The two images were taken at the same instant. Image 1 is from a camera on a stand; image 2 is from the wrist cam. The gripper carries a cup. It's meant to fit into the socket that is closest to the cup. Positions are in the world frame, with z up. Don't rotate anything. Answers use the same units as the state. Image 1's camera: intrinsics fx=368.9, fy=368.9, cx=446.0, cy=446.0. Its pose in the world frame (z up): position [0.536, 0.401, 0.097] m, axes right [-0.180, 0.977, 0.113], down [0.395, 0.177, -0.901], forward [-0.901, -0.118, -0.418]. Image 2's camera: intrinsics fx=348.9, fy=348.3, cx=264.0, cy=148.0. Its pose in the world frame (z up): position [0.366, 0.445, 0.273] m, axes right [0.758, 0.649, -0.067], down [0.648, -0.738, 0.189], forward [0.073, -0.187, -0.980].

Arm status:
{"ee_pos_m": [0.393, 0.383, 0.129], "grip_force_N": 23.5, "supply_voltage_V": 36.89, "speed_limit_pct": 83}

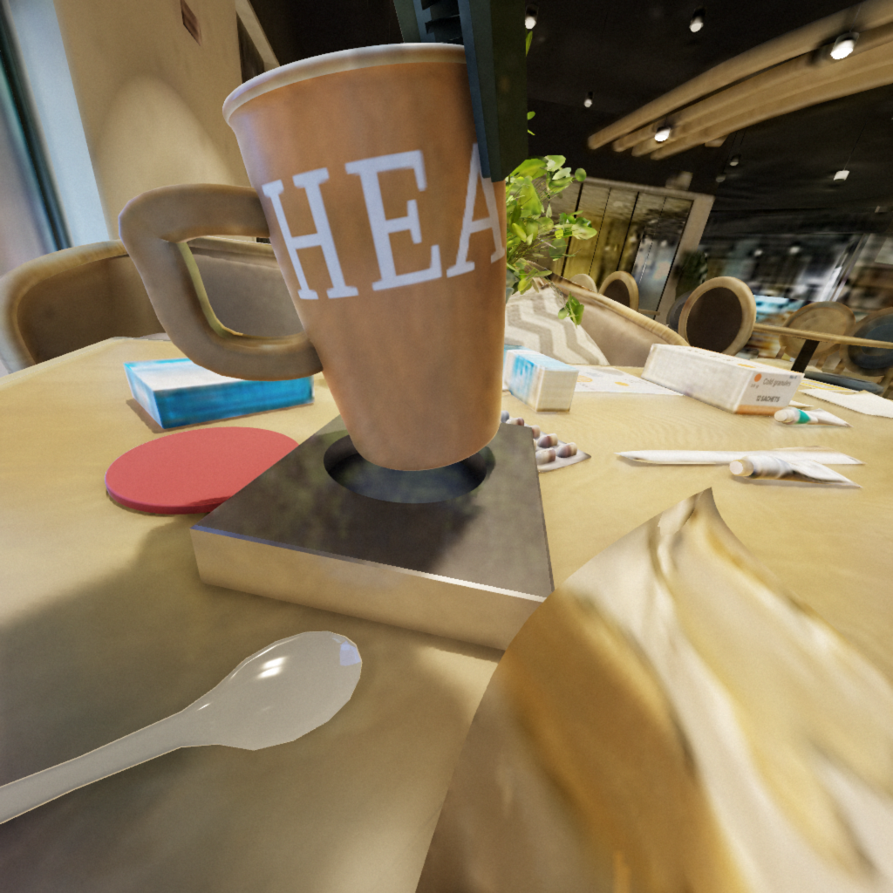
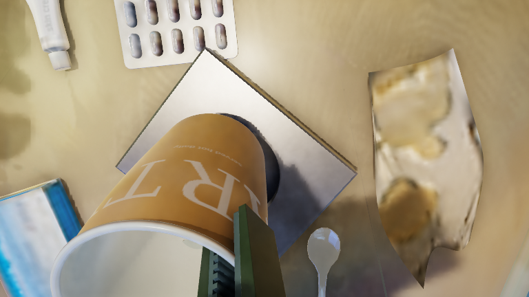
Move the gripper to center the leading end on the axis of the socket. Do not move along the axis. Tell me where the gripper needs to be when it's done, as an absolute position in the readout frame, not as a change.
[0.410, 0.378, 0.129]
